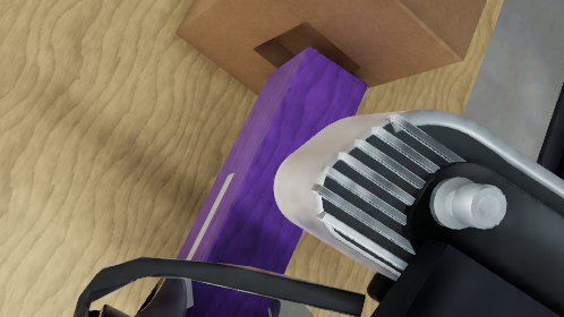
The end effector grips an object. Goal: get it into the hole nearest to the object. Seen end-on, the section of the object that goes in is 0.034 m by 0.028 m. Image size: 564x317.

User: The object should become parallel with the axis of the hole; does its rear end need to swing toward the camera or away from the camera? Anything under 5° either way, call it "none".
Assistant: none
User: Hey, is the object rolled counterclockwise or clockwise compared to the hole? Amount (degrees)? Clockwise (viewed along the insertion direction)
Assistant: Counterclockwise, 9°
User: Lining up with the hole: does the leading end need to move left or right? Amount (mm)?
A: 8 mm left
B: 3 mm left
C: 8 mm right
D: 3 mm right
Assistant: A
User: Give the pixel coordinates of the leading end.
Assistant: (316, 78)
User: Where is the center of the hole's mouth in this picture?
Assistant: (304, 57)
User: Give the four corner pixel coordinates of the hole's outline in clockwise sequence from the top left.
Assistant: (252, 48), (306, 21), (362, 68), (302, 88)
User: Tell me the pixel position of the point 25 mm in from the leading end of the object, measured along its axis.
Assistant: (291, 130)
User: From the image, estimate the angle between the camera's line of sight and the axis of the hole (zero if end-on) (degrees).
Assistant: 58°
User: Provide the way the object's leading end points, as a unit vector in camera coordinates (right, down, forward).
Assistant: [0.46, -0.86, 0.24]
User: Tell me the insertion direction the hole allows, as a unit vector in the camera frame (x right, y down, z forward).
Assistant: [0.45, -0.86, 0.25]
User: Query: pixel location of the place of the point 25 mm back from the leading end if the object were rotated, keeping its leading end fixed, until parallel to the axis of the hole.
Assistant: (292, 130)
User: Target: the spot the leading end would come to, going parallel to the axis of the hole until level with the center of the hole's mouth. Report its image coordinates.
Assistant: (321, 68)
